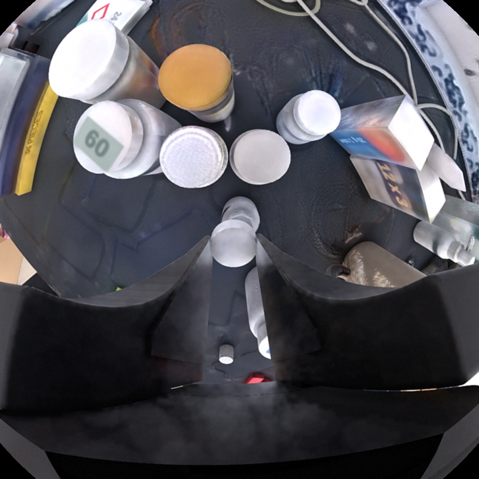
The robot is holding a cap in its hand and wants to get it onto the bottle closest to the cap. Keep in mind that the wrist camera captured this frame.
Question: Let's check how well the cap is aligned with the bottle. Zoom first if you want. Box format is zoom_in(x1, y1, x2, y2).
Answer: zoom_in(180, 170, 290, 280)
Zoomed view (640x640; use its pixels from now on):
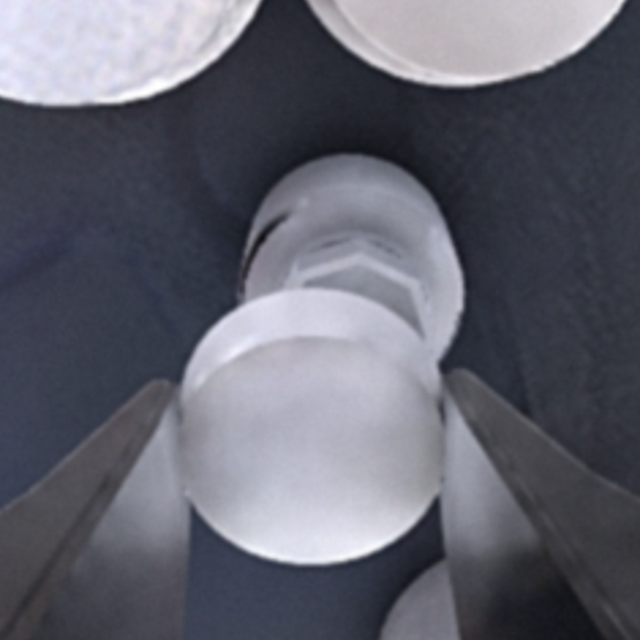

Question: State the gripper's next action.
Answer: Swing the cap's back end 8.0° toward the viewer, pivoting on its leading end. Move the cap 5.1 mm to the right and 5.1 mm away from the viewer. Then guide it straight on.

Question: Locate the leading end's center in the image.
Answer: [312, 400]

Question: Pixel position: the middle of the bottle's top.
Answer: [353, 333]

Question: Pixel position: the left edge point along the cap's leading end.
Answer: [182, 406]

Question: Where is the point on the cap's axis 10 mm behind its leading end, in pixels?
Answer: [312, 452]

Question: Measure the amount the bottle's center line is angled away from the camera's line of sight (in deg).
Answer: 19.6

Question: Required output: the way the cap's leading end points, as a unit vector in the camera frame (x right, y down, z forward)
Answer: [-0.03, -0.51, 0.86]

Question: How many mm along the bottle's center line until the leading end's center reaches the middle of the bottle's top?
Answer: 34.4 mm

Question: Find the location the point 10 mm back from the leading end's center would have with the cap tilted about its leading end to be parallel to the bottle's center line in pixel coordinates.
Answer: [312, 440]

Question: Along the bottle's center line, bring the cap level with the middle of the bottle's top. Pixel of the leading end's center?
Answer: [312, 298]
